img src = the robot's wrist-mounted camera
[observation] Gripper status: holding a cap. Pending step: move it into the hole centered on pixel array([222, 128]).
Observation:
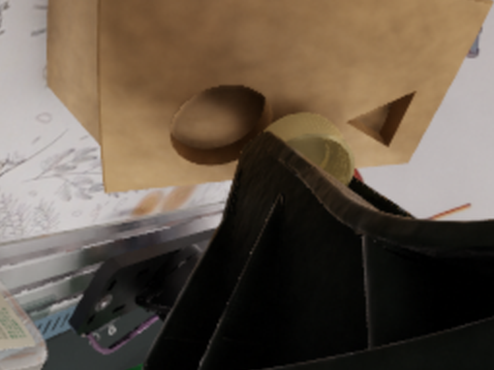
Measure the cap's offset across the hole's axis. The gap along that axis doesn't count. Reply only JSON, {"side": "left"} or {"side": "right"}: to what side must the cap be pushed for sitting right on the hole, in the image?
{"side": "left"}
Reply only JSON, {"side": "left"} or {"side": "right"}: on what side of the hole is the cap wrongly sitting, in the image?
{"side": "right"}
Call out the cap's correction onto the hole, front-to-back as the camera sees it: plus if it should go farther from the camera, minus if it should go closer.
-17.8 mm
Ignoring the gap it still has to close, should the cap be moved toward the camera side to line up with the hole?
Yes
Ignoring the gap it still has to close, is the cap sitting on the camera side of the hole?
No
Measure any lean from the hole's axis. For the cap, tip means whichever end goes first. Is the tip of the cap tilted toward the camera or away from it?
away
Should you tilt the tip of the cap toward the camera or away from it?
toward
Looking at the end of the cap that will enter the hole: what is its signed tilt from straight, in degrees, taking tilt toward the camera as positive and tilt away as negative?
-12°
